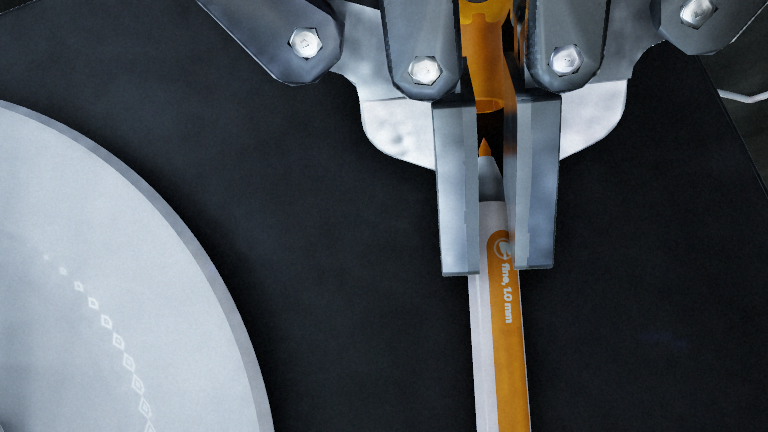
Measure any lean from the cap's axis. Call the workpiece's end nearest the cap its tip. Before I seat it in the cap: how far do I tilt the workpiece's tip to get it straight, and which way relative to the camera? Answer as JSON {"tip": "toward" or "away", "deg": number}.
{"tip": "toward", "deg": 5}
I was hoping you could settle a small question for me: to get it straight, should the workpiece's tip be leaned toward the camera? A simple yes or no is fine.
Yes
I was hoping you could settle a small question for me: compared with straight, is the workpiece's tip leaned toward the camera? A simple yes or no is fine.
No
